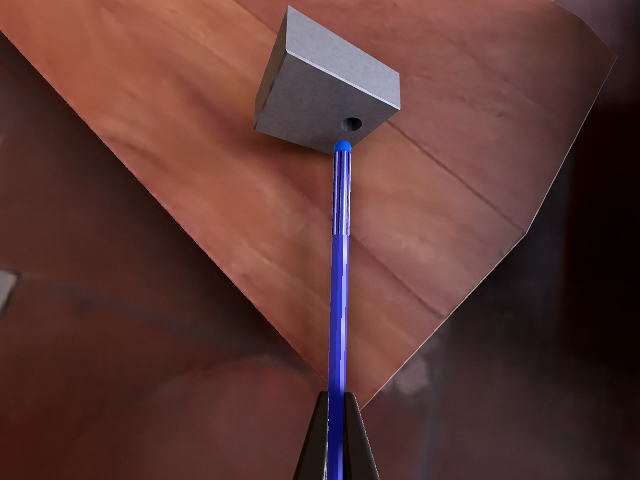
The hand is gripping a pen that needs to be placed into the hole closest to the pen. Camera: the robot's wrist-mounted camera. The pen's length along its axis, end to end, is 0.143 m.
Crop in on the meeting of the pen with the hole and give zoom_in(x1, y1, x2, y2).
zoom_in(300, 90, 420, 210)
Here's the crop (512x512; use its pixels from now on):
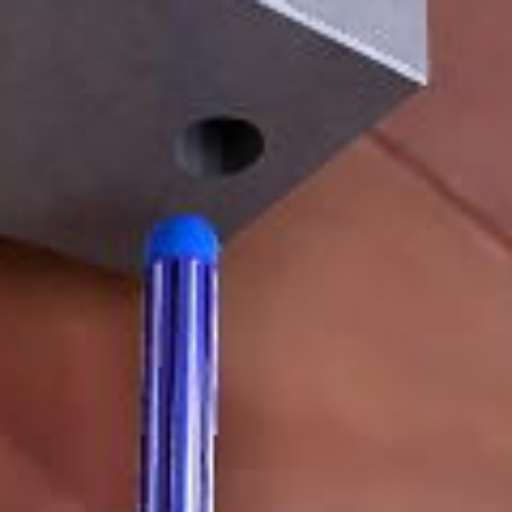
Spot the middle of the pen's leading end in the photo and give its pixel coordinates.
(182, 228)
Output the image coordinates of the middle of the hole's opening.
(218, 148)
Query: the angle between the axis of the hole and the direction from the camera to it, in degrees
54 deg
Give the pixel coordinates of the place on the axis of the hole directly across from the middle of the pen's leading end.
(218, 195)
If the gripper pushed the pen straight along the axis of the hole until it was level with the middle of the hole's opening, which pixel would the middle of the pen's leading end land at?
(182, 183)
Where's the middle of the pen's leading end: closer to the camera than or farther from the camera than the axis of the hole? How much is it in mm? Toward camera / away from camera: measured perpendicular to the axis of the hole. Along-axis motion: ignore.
Farther, 5 mm
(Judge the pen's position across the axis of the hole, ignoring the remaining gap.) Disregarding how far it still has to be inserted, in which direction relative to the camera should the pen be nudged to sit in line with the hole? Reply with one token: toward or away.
toward
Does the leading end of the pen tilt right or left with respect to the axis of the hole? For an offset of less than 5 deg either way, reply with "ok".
ok
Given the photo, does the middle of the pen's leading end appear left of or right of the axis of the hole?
Left
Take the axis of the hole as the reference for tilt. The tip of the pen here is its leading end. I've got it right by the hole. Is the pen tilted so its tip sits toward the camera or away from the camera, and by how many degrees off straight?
Tip toward the camera, 5°
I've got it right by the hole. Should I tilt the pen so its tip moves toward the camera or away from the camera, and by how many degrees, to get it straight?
Tip away from the camera, 5°
